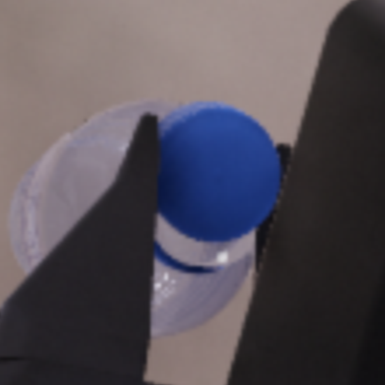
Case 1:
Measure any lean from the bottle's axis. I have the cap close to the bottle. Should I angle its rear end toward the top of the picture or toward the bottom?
Top
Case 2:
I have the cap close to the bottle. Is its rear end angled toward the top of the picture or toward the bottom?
Bottom
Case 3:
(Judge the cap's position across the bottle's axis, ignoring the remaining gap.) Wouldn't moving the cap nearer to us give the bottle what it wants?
No
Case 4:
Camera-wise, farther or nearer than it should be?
Nearer
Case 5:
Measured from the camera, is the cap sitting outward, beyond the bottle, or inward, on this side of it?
Inward
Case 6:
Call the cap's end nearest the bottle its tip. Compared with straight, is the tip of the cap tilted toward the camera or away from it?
The tip is tilted 10° away from the camera.
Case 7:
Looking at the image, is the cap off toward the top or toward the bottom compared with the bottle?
It's off toward the top of the image.
